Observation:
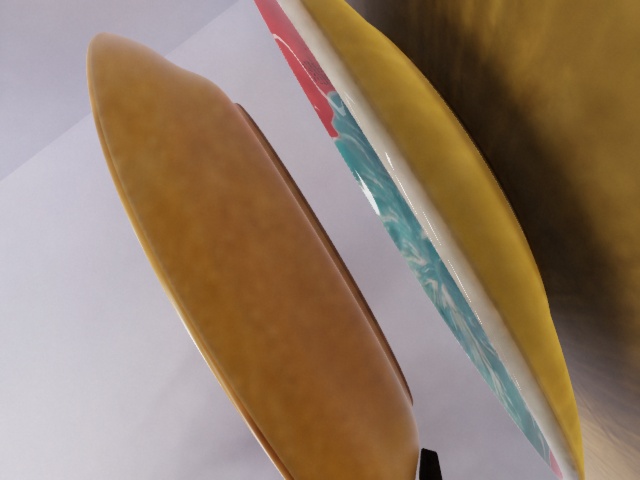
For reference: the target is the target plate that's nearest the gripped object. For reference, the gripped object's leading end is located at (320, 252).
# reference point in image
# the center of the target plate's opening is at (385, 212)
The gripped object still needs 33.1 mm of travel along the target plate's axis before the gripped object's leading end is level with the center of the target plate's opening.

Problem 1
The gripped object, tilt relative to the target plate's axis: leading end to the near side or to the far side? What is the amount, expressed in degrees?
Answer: 13° to the far side

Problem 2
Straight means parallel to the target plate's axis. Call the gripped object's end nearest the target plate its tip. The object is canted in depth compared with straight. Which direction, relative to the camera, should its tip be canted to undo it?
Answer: Toward the camera

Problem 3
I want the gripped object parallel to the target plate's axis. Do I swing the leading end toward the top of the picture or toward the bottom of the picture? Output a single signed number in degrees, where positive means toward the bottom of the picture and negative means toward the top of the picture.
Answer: -1
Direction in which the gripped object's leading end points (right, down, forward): [0.86, -0.50, 0.08]
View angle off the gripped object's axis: 86°
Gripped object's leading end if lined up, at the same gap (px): (322, 250)
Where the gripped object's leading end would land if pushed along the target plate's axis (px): (387, 212)
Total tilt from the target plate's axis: 13°
